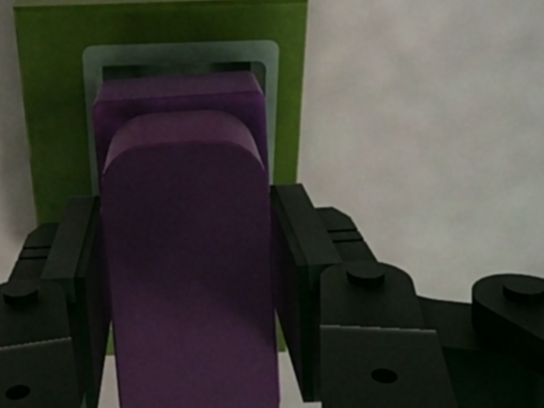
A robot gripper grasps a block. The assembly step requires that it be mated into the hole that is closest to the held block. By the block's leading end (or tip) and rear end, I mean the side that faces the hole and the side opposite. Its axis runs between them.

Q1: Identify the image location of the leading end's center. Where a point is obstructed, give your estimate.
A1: [187, 223]

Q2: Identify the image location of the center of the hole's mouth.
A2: [182, 198]

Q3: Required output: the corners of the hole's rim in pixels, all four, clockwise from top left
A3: [94, 66], [266, 60], [256, 312], [110, 315]

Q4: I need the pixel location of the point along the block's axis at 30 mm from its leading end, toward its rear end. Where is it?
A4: [191, 292]

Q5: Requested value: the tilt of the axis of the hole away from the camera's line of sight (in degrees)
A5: 35.8°

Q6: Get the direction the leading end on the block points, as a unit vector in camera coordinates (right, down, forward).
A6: [0.06, -0.19, 0.98]

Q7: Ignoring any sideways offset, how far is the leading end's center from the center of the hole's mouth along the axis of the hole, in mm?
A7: 11 mm

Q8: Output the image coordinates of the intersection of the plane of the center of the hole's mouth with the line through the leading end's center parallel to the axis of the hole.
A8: [183, 190]

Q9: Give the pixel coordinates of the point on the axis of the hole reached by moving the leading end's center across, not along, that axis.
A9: [184, 231]

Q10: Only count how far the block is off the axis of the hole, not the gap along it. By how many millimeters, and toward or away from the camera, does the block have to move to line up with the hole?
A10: 2 mm away from the camera.

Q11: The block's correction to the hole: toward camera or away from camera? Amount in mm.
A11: Away from camera, 2 mm.

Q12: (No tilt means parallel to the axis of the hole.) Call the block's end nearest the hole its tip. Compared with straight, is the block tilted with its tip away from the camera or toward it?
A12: It's tilted with its tip away from the camera.

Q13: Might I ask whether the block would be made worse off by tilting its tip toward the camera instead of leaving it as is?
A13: No

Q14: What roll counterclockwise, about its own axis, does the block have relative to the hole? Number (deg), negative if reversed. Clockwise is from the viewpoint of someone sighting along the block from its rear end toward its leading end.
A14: +2.9

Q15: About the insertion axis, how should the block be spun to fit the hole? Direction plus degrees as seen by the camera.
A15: CW 2.9°

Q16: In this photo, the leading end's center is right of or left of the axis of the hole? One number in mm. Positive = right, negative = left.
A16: +1

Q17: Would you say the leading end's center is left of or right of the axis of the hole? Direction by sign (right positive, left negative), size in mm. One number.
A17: +1

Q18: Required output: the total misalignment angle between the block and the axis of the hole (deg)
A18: 14.9°
